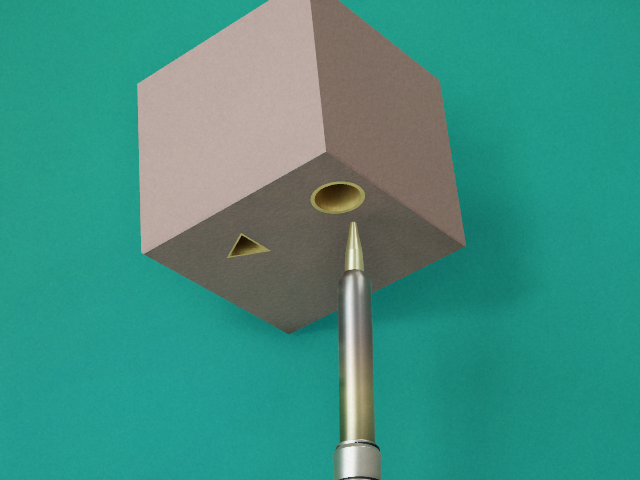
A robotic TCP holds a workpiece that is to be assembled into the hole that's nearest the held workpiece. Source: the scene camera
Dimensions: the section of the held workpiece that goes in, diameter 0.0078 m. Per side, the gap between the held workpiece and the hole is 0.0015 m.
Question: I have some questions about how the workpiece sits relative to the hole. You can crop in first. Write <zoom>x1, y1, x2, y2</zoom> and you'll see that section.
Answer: <zoom>280, 130, 450, 300</zoom>
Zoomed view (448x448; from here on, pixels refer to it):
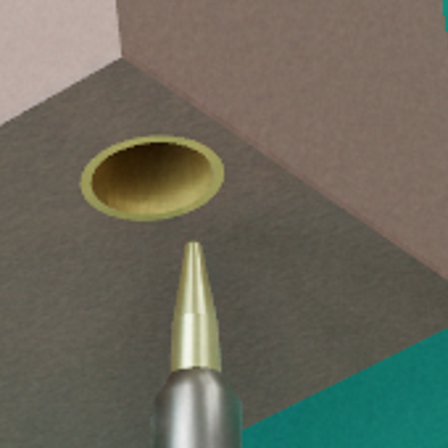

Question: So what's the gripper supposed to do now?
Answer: Tilt the workpiece's back end 5 degrees to the right and 6 degrees nearer to the camera, pivoting on its leading end. Shift the workpiece 3.0 mm to the left and 5.4 mm nearer to the camera. Then push it straight in.
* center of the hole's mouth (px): [152, 178]
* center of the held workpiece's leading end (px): [193, 241]
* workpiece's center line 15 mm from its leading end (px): [196, 392]
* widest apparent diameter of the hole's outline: 123 px
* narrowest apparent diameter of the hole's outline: 71 px
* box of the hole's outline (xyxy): [91, 142, 213, 214]
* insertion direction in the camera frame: [-0.08, -0.82, 0.56]
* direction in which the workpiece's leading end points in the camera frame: [-0.01, -0.88, 0.47]
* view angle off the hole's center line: 54 degrees
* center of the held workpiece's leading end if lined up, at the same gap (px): [155, 210]
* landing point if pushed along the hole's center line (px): [189, 209]
